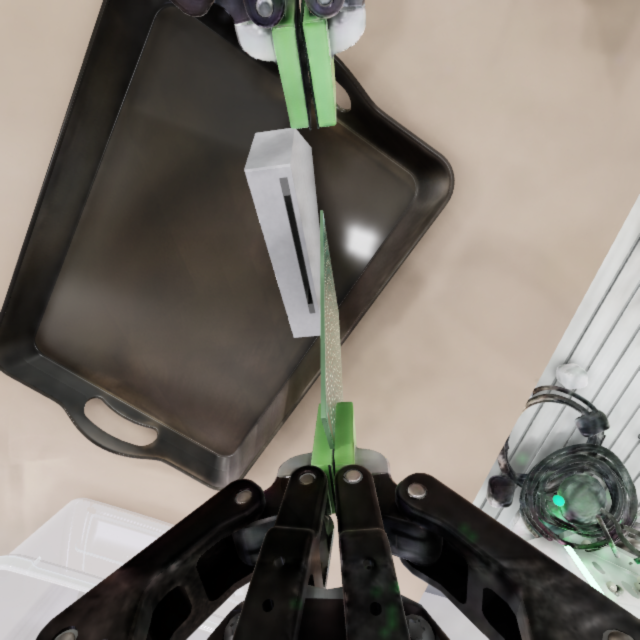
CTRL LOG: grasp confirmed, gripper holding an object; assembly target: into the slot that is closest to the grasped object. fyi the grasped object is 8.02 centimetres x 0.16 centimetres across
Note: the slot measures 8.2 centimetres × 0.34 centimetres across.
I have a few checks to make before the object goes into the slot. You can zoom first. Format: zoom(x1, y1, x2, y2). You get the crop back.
zoom(170, 130, 520, 480)
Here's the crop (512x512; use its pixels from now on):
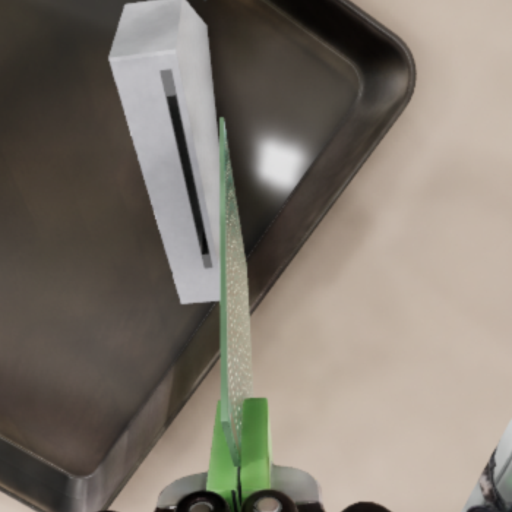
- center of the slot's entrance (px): [190, 186]
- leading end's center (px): [234, 202]
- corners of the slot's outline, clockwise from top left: [166, 96], [175, 95], [209, 253], [202, 254]
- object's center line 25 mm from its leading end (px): [236, 244]
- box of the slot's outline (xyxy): [166, 95, 209, 254]
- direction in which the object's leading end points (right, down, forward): [0.00, -0.73, 0.68]
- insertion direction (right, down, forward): [0.00, -0.74, 0.67]
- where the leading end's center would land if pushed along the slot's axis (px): [234, 194]
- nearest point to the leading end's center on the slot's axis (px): [190, 193]
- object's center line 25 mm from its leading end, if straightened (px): [236, 244]
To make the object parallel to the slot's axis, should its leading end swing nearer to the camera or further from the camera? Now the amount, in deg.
0.9° nearer
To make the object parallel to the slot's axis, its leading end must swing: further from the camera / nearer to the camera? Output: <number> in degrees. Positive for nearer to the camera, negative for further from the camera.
0.9
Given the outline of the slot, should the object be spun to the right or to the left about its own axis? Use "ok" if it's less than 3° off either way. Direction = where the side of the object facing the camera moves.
ok
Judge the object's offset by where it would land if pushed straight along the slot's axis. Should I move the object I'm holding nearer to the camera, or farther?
I should move it nearer.
